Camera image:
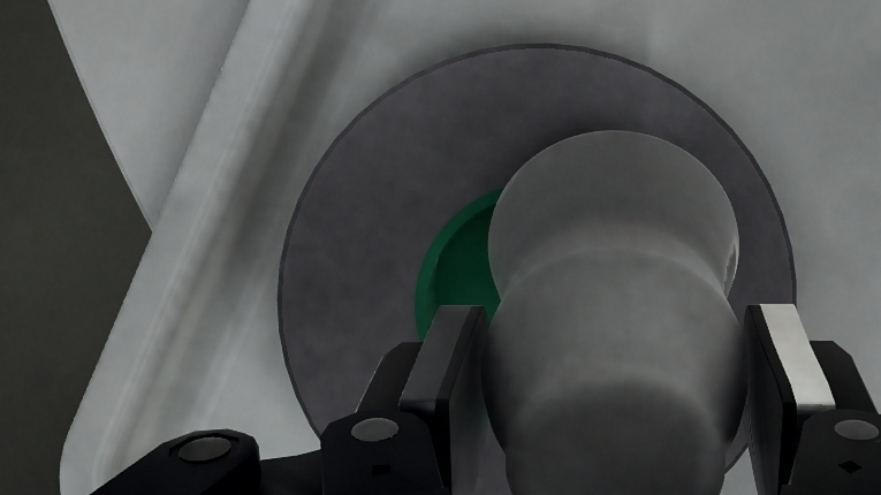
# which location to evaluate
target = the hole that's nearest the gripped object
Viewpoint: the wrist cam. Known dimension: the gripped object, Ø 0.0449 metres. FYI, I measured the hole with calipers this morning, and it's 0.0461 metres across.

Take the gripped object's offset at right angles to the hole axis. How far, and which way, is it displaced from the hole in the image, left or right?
12 mm right
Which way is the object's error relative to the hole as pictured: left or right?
Right
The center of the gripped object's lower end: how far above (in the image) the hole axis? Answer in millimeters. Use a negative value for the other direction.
16
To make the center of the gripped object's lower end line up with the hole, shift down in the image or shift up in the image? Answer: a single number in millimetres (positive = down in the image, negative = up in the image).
16
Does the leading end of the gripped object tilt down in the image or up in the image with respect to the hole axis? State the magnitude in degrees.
17.4 degrees up
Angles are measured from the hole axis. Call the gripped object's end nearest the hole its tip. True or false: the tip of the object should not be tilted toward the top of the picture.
True
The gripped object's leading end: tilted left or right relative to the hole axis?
Right
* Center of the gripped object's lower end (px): (612, 247)
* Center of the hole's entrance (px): (539, 306)
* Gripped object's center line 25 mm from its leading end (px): (613, 312)
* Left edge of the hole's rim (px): (426, 307)
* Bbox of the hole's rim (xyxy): [426, 194, 651, 415]
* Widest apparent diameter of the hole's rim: 225 px
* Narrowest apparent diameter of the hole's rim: 220 px
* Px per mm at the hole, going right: 4.9
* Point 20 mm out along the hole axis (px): (542, 325)
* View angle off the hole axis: 10.5 degrees
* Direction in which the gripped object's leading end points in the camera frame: [0.04, -0.41, 0.91]
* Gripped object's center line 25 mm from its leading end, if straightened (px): (627, 267)
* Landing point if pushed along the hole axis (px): (600, 230)
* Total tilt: 18.1 degrees
